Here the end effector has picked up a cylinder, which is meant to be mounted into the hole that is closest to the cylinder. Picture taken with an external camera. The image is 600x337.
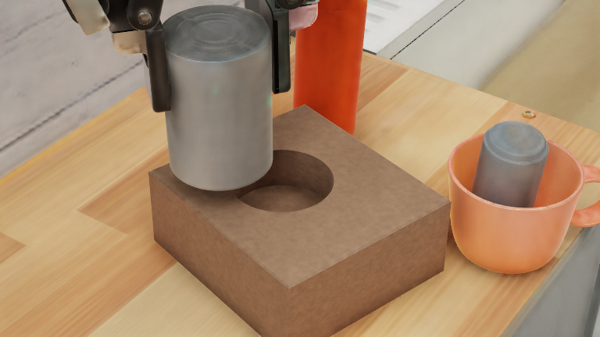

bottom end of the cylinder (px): (221,159)
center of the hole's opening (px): (281,179)
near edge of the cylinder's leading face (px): (220,191)
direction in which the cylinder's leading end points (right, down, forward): [0.00, 0.80, 0.60]
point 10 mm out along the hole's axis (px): (281,160)
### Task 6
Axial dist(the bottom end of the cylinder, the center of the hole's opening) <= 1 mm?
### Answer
no
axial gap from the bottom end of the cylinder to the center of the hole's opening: 12.3 mm
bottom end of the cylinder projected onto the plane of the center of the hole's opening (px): (222,183)
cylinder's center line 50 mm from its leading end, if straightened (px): (217,55)
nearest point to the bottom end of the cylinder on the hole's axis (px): (281,156)
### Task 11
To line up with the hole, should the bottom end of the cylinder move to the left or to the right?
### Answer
right
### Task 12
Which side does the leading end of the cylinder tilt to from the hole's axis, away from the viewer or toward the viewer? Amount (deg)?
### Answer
away, 1°
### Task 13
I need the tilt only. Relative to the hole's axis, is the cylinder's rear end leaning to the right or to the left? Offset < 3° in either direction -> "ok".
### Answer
ok
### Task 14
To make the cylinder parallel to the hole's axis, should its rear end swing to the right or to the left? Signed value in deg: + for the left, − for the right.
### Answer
-1
